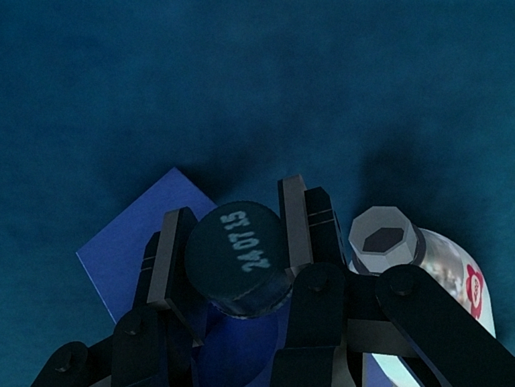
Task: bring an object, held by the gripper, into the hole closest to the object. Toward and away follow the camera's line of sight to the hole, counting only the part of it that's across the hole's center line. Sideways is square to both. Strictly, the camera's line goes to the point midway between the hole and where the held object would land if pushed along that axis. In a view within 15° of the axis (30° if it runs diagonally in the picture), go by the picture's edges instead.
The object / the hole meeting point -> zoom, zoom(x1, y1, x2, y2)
zoom(60, 97, 350, 387)
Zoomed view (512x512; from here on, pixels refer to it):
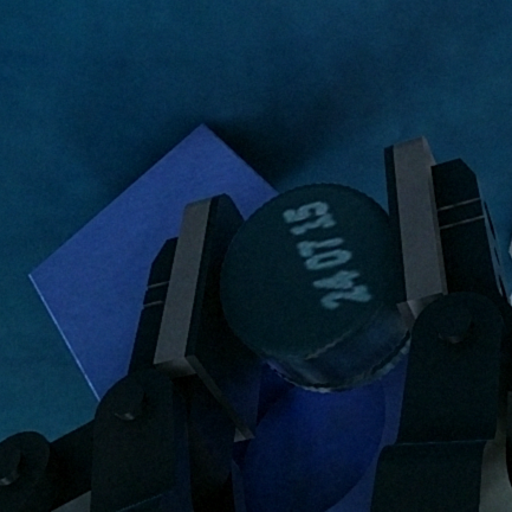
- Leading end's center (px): (340, 303)
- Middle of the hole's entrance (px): (296, 429)
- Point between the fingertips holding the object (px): (323, 230)
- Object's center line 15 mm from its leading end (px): (311, 270)
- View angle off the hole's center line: 38.9°
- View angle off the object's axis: 27.7°
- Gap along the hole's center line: 13.1 mm
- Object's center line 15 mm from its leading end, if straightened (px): (300, 254)
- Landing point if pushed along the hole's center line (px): (371, 341)
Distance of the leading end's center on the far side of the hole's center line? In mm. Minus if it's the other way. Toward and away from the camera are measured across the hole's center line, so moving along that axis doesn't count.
2.1
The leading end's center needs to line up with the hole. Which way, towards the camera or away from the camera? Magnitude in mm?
Towards, 2.1 mm
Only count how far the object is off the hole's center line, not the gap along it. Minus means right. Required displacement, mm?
20.1 mm
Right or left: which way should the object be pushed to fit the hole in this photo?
It should be pushed to the left.
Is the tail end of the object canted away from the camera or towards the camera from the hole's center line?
Towards
